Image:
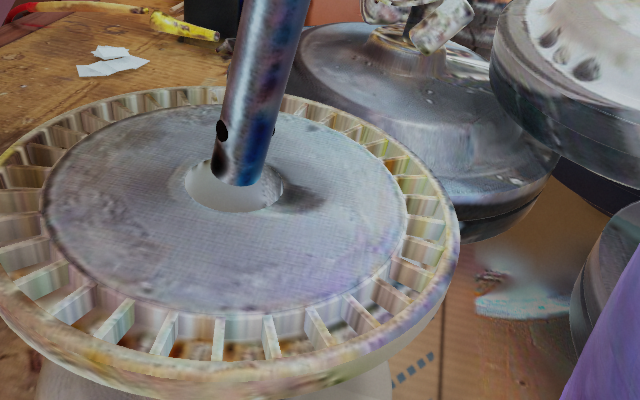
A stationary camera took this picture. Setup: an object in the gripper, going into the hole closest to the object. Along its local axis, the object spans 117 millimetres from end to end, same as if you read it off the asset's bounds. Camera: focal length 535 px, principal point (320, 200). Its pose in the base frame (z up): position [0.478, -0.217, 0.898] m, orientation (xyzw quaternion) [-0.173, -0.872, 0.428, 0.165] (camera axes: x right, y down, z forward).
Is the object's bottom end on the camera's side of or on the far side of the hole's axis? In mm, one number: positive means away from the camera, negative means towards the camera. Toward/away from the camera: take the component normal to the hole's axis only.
0
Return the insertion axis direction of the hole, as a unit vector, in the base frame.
[0.00, 0.00, -1.00]
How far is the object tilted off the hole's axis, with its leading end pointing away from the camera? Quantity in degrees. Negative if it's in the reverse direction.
5
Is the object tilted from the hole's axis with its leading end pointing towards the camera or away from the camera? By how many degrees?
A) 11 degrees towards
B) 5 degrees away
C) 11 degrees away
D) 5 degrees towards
B
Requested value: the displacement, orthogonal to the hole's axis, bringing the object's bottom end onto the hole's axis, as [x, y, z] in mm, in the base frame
[-0.1, -0.3, 0.0]
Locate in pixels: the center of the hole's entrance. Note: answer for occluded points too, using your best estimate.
(234, 182)
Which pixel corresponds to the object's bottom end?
(235, 170)
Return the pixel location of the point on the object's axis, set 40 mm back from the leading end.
(268, 35)
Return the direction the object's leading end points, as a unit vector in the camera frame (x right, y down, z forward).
[-0.29, 0.74, 0.61]
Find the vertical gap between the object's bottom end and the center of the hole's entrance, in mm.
4 mm
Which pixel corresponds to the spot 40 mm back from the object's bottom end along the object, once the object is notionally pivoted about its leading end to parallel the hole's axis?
(243, 25)
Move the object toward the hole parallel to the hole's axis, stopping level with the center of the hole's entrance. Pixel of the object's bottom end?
(234, 183)
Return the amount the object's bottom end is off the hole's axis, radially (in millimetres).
0 mm
